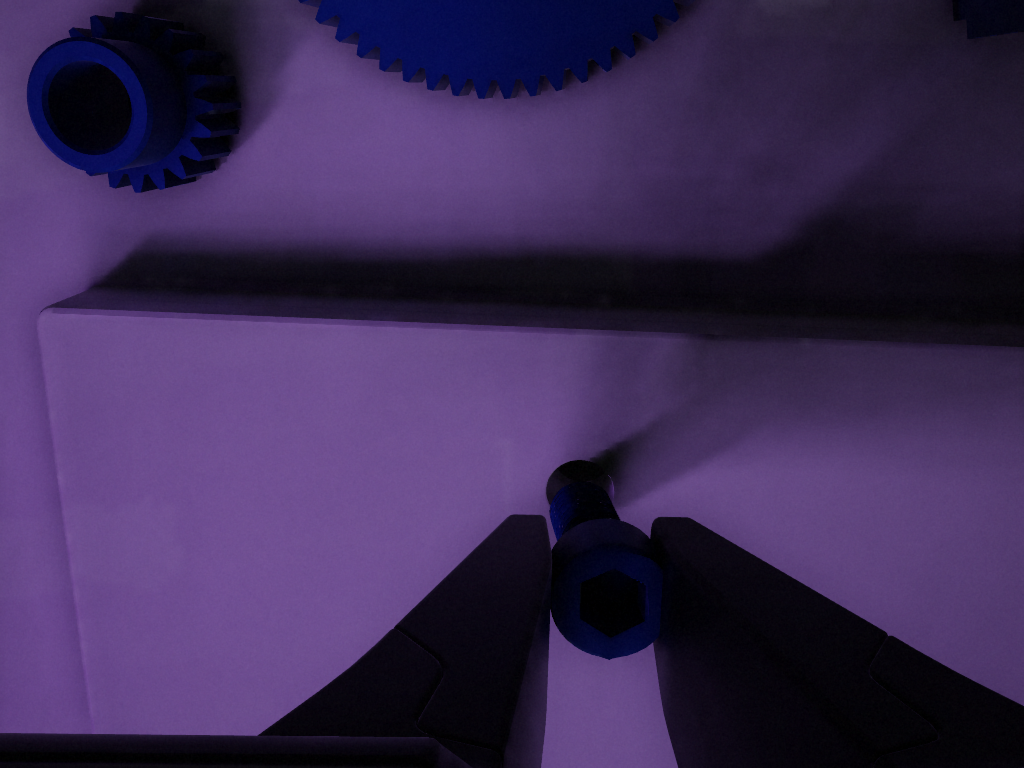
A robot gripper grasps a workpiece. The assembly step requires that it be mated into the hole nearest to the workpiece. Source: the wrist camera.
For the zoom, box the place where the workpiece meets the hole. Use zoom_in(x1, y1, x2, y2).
zoom_in(450, 400, 710, 660)
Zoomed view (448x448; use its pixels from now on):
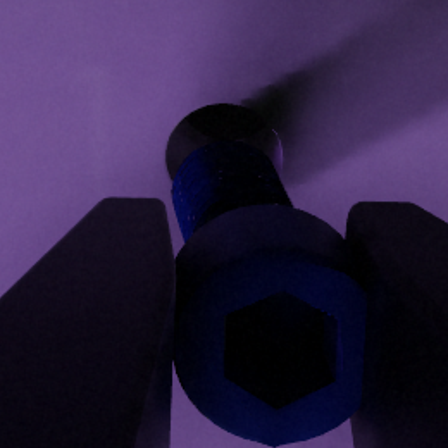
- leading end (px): x=225, y=188
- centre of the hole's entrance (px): x=224, y=158
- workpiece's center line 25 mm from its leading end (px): x=256, y=327
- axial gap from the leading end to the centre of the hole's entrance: 4.0 mm
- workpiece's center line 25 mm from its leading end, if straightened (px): x=216, y=360
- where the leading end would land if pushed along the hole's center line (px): x=226, y=167
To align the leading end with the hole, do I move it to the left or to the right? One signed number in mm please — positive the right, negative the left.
-0.2
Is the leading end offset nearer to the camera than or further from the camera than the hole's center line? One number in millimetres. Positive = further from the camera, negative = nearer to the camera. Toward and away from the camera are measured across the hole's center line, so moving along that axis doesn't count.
+0.7
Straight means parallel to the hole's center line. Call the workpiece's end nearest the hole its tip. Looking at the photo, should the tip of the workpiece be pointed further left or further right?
It should be pointed further right.
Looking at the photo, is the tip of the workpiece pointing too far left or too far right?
It's pointing too far left.
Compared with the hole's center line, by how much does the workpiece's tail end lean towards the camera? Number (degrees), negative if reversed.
+5
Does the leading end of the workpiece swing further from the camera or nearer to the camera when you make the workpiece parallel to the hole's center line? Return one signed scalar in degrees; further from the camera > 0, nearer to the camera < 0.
-5
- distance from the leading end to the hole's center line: 0.8 mm
